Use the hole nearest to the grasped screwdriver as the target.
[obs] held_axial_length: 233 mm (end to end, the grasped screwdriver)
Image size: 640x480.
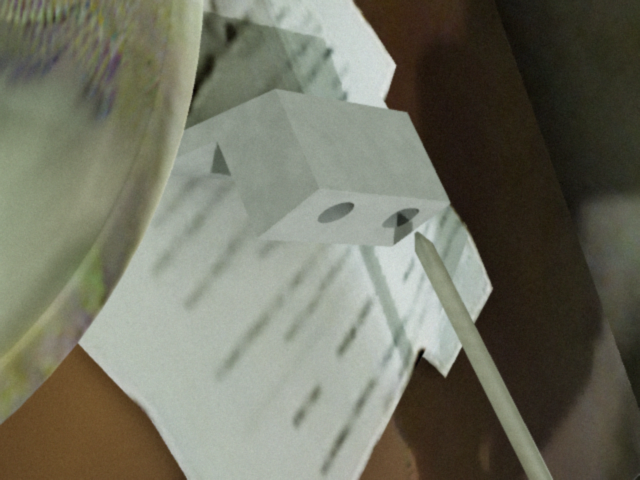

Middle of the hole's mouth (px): [400, 218]
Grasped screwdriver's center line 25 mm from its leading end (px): [454, 307]
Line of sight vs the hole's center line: 70°
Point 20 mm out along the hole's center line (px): [428, 278]
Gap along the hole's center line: 7.2 mm
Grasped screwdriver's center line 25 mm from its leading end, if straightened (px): [452, 308]
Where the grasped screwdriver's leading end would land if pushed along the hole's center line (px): [406, 210]
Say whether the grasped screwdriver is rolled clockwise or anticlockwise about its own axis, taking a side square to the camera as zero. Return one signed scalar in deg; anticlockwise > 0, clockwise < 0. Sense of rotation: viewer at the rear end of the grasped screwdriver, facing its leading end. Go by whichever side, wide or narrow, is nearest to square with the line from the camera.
32
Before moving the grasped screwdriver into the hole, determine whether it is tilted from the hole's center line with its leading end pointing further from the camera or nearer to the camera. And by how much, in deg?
0°
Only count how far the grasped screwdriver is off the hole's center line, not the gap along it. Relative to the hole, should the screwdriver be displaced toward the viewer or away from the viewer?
Away from the viewer
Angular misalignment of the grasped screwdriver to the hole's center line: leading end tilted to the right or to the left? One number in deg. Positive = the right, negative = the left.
-2
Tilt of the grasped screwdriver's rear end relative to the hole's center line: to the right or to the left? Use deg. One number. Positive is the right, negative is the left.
2
